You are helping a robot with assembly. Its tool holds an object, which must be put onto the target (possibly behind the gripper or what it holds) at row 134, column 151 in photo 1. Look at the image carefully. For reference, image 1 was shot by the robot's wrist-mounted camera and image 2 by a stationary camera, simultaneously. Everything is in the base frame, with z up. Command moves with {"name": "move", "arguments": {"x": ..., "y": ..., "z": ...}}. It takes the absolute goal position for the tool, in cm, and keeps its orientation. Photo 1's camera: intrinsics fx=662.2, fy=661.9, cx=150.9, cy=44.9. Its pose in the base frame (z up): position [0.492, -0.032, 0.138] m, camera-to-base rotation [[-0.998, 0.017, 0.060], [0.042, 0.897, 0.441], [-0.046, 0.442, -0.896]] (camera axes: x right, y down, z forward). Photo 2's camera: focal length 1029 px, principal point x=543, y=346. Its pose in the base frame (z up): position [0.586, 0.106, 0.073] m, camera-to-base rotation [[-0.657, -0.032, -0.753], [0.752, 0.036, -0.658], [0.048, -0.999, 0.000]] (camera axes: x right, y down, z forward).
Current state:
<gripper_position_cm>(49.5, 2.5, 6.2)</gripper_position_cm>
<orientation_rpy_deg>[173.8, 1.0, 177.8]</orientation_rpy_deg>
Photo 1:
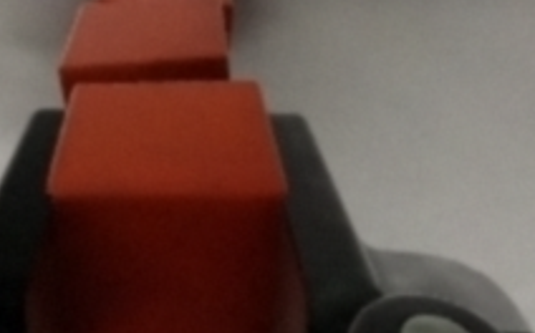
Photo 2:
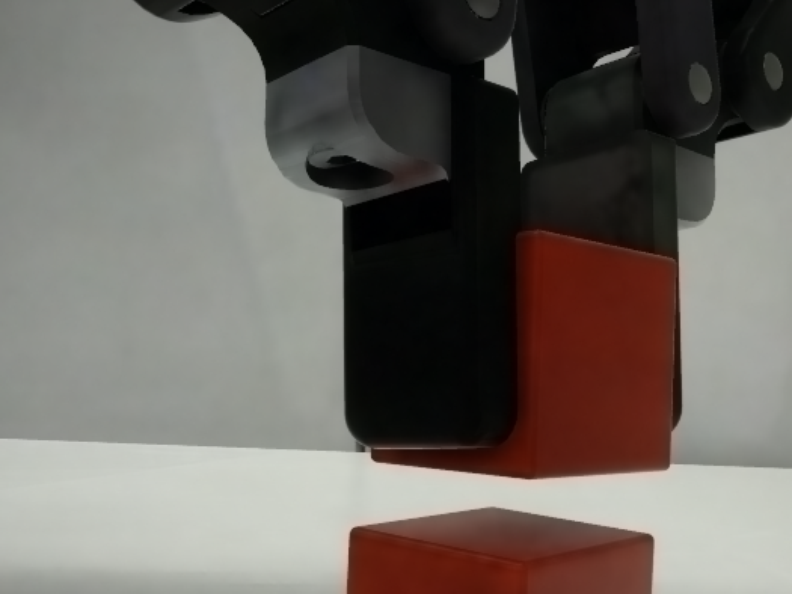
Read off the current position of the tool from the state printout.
(49.5, 2.5, 6.2)
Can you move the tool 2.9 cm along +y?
{"name": "move", "arguments": {"x": 49.5, "y": 5.4, "z": 6.2}}
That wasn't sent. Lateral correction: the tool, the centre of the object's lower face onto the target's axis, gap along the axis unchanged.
{"name": "move", "arguments": {"x": 49.8, "y": 2.6, "z": 6.2}}
